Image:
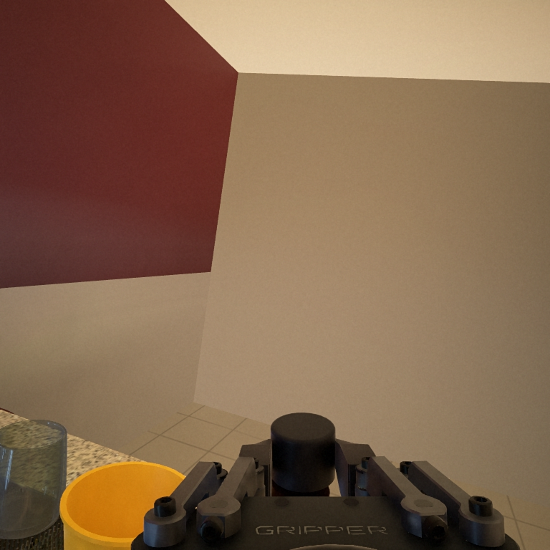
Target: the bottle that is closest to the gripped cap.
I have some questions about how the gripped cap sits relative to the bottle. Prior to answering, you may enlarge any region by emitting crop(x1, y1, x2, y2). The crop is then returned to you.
crop(240, 410, 360, 530)
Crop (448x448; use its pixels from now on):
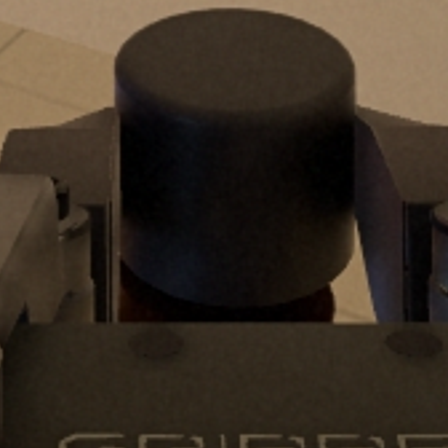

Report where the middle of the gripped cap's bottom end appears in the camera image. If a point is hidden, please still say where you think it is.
(234, 233)

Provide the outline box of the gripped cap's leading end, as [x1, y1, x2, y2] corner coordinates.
[115, 169, 353, 307]

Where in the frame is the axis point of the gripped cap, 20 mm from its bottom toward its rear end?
(234, 86)

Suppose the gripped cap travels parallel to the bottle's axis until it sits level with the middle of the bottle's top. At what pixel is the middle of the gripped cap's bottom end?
(230, 257)

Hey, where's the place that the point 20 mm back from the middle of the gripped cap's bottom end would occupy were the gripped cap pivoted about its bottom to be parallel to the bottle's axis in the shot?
(258, 85)

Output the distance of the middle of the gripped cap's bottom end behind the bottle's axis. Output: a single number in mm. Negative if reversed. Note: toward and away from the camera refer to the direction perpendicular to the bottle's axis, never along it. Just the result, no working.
4.7

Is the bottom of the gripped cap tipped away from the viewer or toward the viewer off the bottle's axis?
Away

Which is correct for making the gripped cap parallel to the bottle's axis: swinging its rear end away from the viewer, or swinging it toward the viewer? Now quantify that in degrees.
Away, 3.2 degrees

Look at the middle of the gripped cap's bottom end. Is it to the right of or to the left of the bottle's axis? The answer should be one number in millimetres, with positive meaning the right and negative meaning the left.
0.0

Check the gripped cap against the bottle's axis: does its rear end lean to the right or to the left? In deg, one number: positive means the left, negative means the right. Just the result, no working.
8.8
